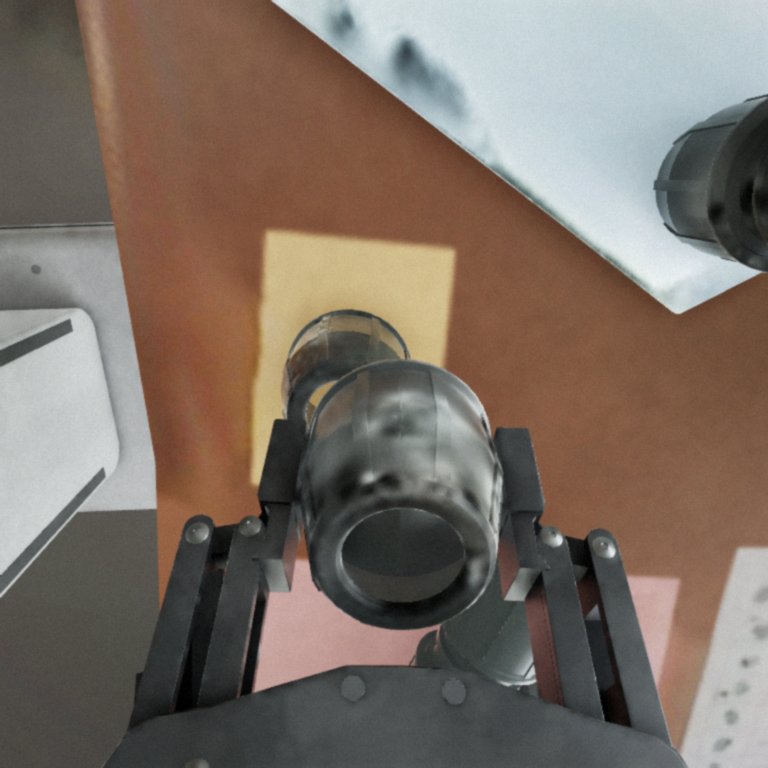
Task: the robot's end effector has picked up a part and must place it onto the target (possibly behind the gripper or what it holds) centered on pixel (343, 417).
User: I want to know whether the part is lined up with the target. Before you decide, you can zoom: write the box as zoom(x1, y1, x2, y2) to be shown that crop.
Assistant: zoom(200, 280, 600, 680)
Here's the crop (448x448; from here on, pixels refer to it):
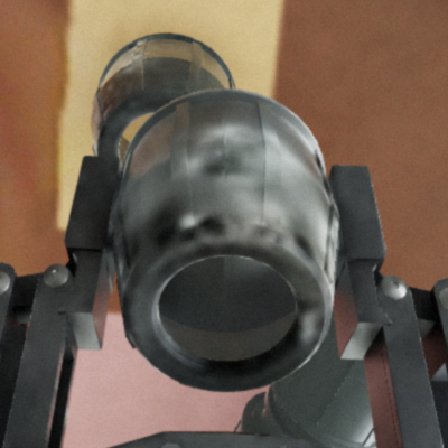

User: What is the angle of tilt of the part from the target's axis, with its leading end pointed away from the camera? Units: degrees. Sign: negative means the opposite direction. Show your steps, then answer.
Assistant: Leading end at [223, 182]
30 mm back along its center line: [225, 260]
If it were straight, that would be at [230, 252]
The difference has a component of 7.3 px further from the camera
At about 4.66 px/mm, that's 7.3 / 4.66 = 1.6 mm
Its back end leans asin(1.6 / 30) = 3° that way, so its leading end points nearer to the camera
Answer: -3

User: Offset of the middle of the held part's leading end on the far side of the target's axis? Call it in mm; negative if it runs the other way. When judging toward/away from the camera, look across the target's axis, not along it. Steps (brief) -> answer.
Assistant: Leading end at [223, 182], target at [161, 154]
Gap along the axis ≈ 23.6 mm
Pushed straight on, it lands at [219, 143]
Its miss has a component of 11.0 px nearer to the camera
Scale that way ≈ 3.46 px/mm
Offset = 11.0 / 3.46 = 3.2 mm
Answer: -3.2

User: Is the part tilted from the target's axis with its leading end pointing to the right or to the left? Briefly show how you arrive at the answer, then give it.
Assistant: Leading end at [223, 182]
30 mm back along its center line: [225, 260]
If it were straight, that would be at [230, 252]
The difference has a component of 4.7 px to the left
At about 5.36 px/mm, that's 4.7 / 5.36 = 0.9 mm
Its back end leans asin(0.9 / 30) = 2° that way, so its leading end points to the right
Answer: right
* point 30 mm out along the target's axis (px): [154, 207]
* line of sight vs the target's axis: 23°
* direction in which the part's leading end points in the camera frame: [0.01, -0.38, 0.92]
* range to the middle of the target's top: 16.8 cm
